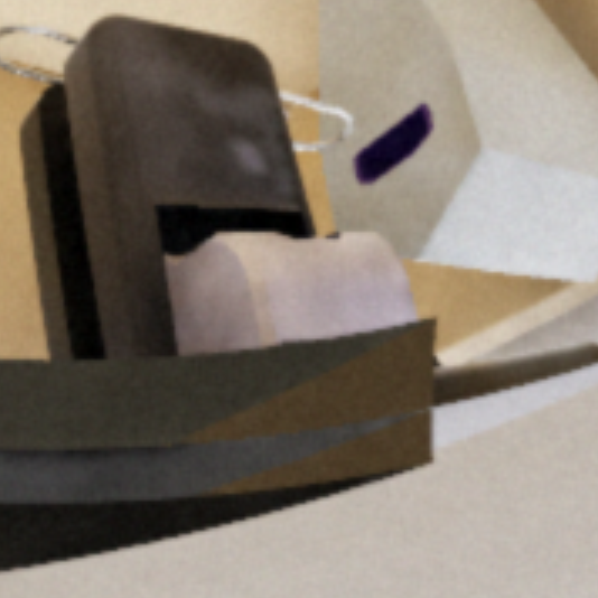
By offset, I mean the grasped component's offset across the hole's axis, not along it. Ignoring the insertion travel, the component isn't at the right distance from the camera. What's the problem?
It's too close to the camera.
